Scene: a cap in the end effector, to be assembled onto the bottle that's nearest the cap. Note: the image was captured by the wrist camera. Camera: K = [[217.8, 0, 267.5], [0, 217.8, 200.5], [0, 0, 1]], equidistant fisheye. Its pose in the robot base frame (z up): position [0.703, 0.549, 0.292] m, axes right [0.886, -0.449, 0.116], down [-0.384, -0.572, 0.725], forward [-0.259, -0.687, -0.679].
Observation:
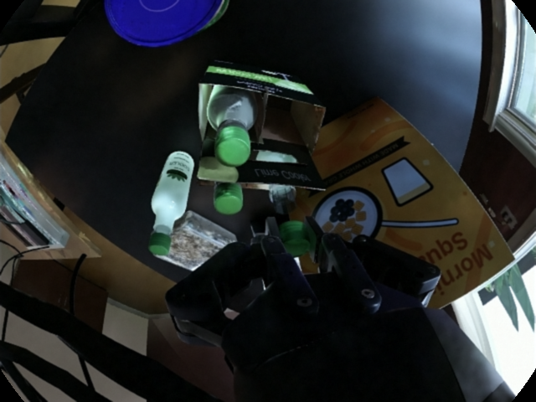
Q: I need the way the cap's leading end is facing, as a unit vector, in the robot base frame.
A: [-0.01, -0.09, -1.00]
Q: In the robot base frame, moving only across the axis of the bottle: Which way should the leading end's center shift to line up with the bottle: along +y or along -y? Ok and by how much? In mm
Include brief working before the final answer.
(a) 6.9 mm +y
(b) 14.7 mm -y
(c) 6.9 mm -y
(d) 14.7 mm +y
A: Move right ≈ 0.0 mm, along [0.97, -0.26, 0.00]
Move to the far side ≈ 7.1 mm, along [-0.26, -0.97, 0.00]
y: 0.0 × -0.26 + 7.1 × -0.97 = -6.9 mm
So: c
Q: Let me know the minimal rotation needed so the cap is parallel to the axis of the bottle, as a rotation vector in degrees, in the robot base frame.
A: [5, 0, 0]
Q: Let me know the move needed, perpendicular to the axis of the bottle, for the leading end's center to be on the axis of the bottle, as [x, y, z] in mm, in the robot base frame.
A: [-1.8, -6.8, 0.0]
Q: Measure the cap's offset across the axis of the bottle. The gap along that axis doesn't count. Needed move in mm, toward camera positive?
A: -7.1 mm
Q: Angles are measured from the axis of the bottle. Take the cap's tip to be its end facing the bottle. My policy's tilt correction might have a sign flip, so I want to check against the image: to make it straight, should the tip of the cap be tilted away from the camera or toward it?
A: The tip should be tilted toward the camera.
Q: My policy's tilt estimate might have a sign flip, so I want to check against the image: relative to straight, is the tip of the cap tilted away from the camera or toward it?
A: The tip is tilted away from the camera.
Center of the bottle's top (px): [285, 207]
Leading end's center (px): [290, 231]
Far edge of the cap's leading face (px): [293, 240]
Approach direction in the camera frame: [-0.12, -0.72, 0.68]
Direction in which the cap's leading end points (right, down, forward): [-0.08, -0.67, 0.74]
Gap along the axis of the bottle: 31.0 mm
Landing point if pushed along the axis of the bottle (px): [284, 202]
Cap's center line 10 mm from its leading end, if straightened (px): [293, 241]
